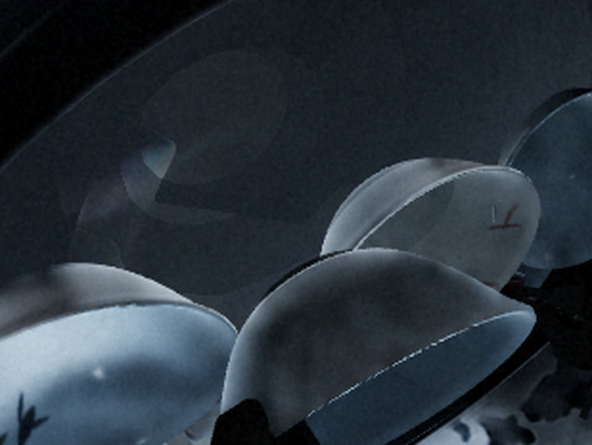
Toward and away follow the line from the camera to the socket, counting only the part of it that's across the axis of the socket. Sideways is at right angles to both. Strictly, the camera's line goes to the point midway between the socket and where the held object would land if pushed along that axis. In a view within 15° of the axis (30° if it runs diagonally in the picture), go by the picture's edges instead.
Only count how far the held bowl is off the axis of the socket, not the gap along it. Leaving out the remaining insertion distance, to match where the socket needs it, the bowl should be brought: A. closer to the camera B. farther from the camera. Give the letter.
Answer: A
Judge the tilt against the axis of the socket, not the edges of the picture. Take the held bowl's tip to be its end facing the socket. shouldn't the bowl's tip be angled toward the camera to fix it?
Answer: no
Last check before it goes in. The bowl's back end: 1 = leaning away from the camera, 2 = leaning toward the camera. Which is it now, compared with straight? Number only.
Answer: 1
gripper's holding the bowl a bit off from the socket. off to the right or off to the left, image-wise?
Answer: to the left
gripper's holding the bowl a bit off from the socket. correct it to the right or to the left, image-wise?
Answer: to the right
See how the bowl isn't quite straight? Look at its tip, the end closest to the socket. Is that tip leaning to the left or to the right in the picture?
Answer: Right
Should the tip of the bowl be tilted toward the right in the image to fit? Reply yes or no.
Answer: no
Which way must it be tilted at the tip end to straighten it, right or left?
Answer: left
